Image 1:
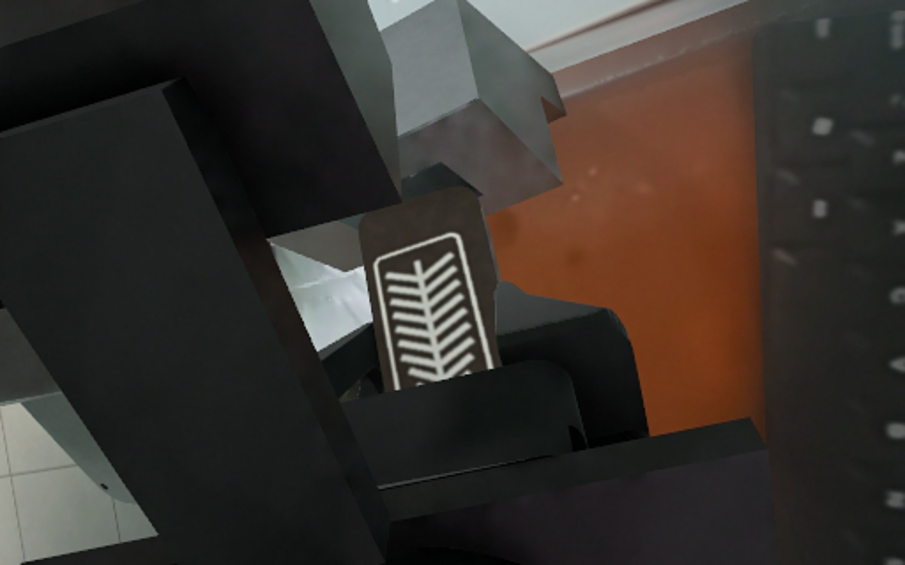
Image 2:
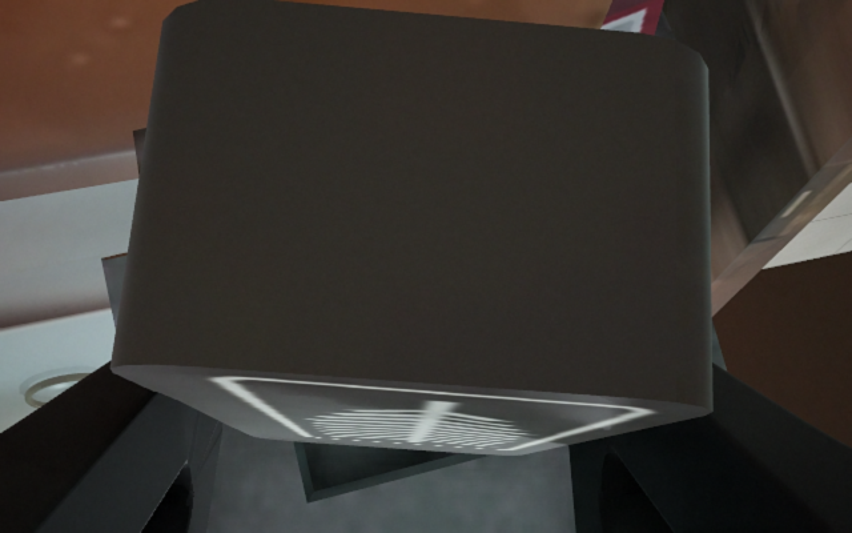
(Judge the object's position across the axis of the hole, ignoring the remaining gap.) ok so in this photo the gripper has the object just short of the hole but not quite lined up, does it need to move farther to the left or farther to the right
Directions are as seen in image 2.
farther to the right

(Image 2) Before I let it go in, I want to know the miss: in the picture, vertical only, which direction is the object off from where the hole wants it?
Up

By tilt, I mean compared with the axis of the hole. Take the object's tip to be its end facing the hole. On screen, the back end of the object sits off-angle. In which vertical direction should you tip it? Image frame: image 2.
Down

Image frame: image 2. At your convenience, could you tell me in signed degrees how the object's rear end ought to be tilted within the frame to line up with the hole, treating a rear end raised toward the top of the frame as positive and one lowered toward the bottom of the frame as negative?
-5.5°

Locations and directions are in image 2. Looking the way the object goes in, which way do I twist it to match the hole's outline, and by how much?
Counterclockwise, 18.1°

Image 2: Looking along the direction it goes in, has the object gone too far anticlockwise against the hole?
No
